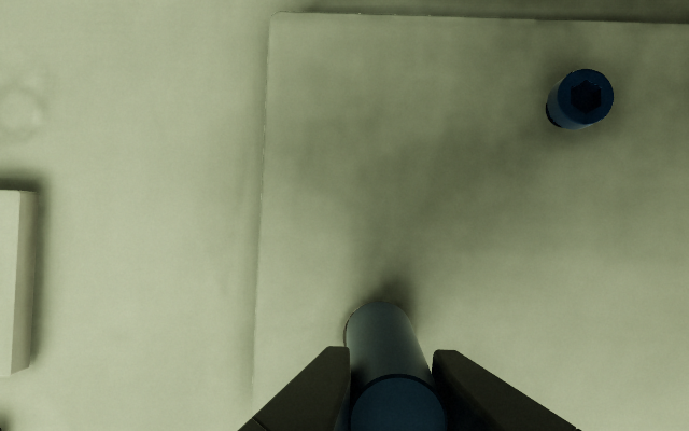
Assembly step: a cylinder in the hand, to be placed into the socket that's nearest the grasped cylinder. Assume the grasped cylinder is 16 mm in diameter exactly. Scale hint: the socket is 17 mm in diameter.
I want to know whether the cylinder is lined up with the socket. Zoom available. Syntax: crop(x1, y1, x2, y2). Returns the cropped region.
crop(280, 211, 500, 431)
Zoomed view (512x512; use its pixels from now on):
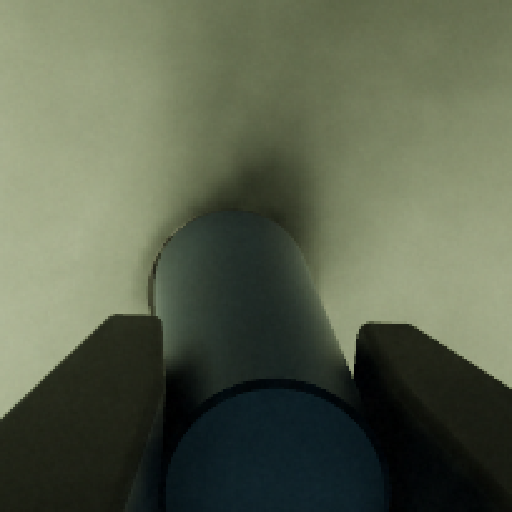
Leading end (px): (231, 283)
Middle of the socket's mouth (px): (228, 292)
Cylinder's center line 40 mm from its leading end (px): (263, 439)
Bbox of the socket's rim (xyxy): [147, 212, 308, 373]
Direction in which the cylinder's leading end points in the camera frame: [0.00, -0.09, 1.00]
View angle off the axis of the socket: 11°
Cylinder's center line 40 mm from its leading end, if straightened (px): (242, 380)
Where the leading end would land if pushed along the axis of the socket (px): (230, 274)

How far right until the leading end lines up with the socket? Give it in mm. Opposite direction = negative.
-0.2

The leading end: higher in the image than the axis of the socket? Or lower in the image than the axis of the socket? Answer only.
Higher

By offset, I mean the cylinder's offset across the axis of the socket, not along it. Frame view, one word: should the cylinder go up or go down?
down

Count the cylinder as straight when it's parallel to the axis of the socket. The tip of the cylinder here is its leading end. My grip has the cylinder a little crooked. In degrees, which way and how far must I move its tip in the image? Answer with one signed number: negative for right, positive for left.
-2°

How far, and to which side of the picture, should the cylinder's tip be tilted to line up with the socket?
2° to the right

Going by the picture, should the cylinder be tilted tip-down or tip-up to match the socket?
tip-down

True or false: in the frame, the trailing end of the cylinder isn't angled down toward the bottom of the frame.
False
